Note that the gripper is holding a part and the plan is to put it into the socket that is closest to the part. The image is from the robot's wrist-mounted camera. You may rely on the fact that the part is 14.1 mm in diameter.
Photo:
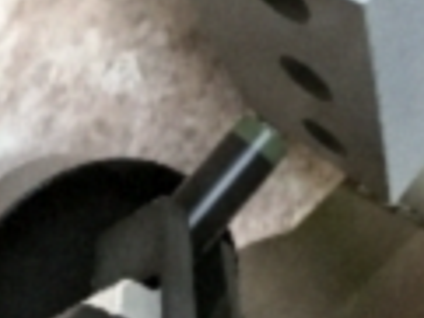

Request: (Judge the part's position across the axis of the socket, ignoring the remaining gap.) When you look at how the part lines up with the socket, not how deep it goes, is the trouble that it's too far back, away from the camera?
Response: Yes
